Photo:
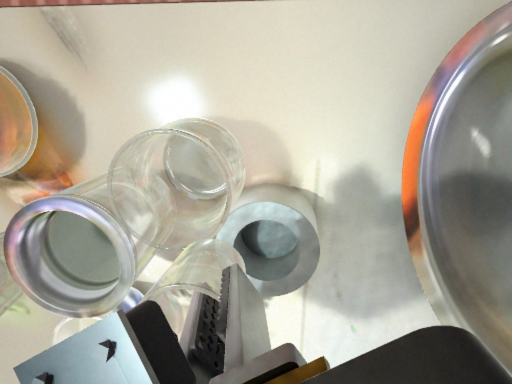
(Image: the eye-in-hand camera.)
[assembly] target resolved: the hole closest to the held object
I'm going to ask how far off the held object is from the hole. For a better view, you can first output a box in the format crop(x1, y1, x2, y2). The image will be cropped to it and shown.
crop(120, 110, 390, 380)
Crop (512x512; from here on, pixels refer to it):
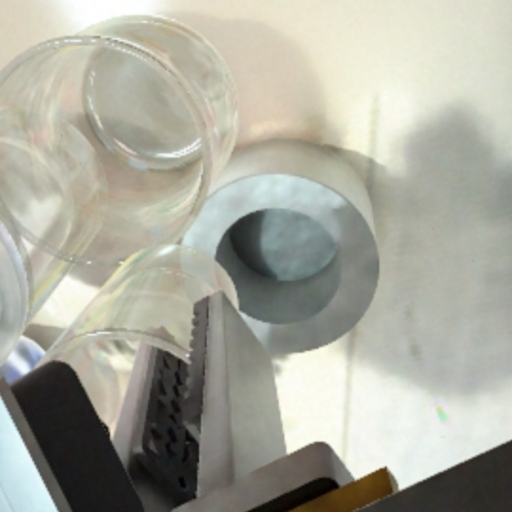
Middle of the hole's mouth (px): (277, 267)
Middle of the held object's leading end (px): (174, 300)
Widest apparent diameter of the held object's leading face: 127 px
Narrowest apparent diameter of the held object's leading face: 111 px
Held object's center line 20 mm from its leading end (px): (160, 337)
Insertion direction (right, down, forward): [0.10, -0.29, 0.95]
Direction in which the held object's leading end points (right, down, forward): [0.07, -0.30, 0.95]
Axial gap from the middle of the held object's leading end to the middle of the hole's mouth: 0.0392 m
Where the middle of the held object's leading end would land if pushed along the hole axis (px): (199, 245)
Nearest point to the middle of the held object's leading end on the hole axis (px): (267, 327)

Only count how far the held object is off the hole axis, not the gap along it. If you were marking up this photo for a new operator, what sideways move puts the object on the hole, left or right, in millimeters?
Right, 28.7 mm
